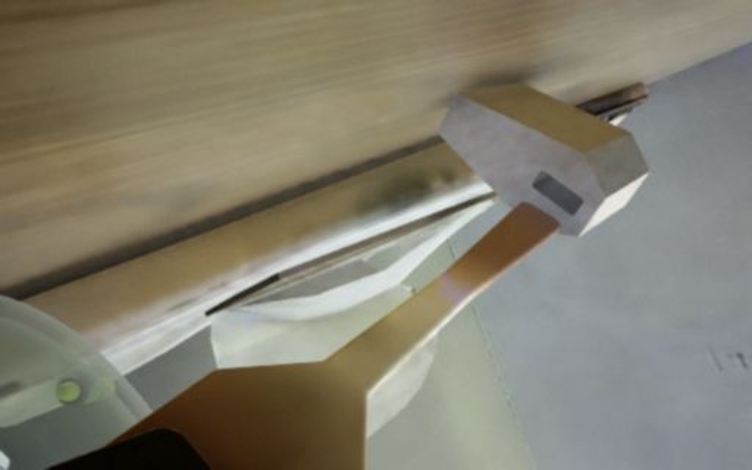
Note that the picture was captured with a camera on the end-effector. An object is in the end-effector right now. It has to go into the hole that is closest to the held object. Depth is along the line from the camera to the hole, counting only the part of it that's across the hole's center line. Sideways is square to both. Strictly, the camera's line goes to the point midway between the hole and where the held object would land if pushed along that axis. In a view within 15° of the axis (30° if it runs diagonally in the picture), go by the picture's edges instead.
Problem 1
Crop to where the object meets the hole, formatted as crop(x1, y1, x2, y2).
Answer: crop(450, 110, 670, 330)
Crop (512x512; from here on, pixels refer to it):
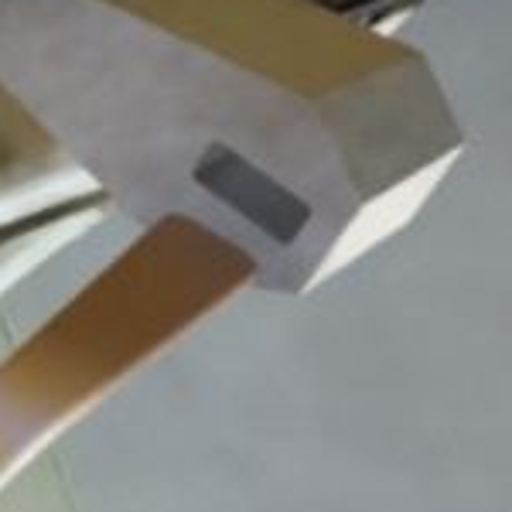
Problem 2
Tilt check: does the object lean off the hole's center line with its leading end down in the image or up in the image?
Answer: Up
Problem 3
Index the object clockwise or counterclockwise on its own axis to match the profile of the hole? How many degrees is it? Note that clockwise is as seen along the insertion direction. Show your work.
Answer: Across its leading end, its midline runs from [171, 218] to [257, 271]
Matched to the hole, that would run from [172, 216] to [256, 274]
So it's rolled about 4° counterclockwise
Final answer: 4 degrees clockwise
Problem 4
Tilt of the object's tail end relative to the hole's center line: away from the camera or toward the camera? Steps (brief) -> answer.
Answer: Leading end at [214, 244]
50 mm back along its center line: [54, 378]
If it were straight, that would be at [7, 359]
The difference has a component of 31.2 px toward the camera
At about 10.29 px/mm, that's 31.2 / 10.29 = 3.0 mm
Its tail end leans asin(3.0 / 50) = 3° that way, so its leading end points away from the camera
Final answer: Toward
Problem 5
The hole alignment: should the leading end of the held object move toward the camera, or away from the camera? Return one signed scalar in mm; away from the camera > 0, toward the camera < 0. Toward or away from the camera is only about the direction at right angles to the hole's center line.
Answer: 0.9
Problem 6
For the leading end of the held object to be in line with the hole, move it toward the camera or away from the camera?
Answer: Away
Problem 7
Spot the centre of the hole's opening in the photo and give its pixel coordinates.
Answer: [250, 192]
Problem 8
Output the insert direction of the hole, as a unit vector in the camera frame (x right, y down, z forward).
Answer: [0.52, -0.21, 0.83]
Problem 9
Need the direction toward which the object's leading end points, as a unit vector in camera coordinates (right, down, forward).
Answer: [0.44, -0.25, 0.86]
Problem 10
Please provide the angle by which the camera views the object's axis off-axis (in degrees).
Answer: 20
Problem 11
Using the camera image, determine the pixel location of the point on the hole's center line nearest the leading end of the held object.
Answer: [193, 222]
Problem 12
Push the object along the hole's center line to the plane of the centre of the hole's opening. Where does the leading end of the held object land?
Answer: [270, 213]
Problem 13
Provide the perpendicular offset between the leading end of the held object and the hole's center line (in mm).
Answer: 3.3
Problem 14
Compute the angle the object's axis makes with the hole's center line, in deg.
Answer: 5
